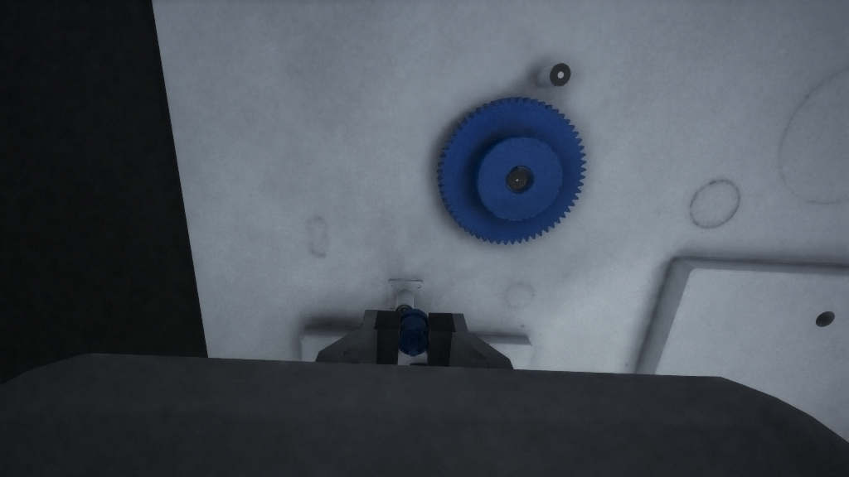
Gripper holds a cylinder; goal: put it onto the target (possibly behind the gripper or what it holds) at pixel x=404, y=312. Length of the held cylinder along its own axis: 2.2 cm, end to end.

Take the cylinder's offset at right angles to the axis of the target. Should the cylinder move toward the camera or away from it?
toward
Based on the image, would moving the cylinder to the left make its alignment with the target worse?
No
